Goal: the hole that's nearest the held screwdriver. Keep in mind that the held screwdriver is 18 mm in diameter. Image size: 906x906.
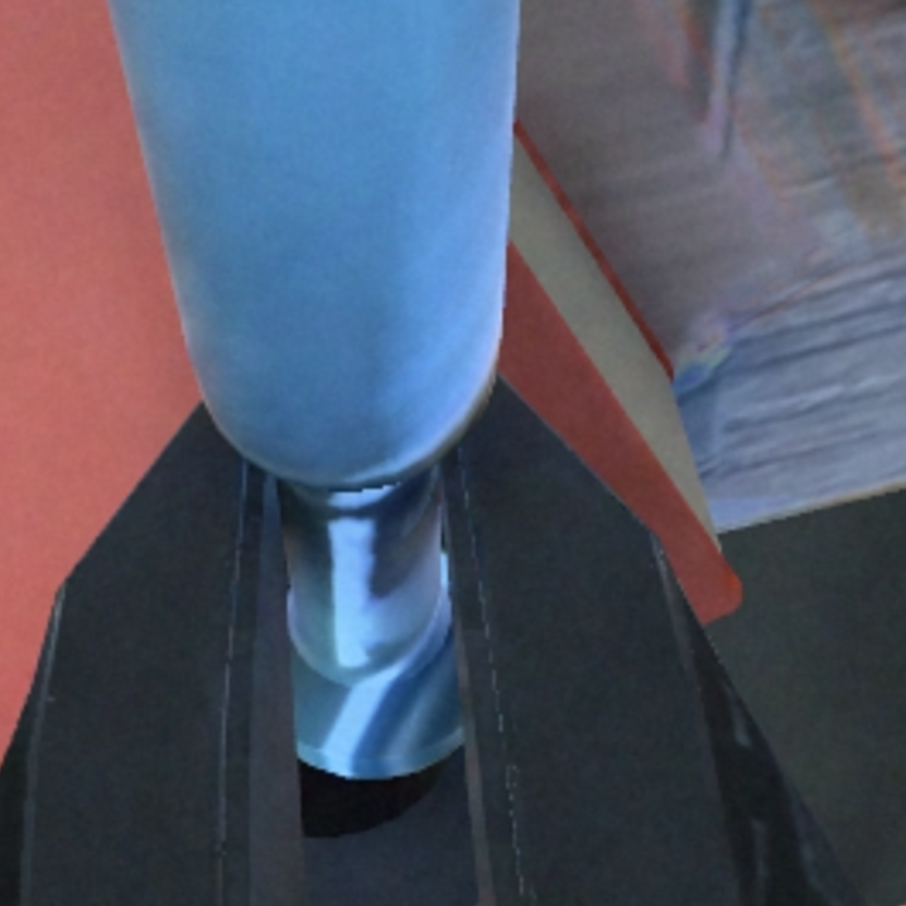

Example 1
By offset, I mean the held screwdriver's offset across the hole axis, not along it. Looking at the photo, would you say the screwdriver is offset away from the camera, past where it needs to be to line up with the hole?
Yes
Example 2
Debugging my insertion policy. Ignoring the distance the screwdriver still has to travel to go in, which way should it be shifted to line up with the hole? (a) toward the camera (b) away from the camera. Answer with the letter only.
a
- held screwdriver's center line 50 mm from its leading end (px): (348, 211)
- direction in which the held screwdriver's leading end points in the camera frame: [0.05, 0.49, 0.87]
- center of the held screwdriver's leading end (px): (371, 654)
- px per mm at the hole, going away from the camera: 13.5
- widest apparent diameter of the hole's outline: 278 px
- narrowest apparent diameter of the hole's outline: 252 px
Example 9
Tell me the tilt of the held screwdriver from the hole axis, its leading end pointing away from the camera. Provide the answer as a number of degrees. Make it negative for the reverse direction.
6
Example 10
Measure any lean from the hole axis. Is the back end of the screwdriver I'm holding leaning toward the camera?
Yes.
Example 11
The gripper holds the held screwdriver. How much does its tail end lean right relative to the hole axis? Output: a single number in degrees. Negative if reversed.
0
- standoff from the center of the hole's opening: 2.3 mm
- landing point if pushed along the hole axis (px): (373, 669)
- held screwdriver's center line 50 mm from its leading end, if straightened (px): (327, 125)
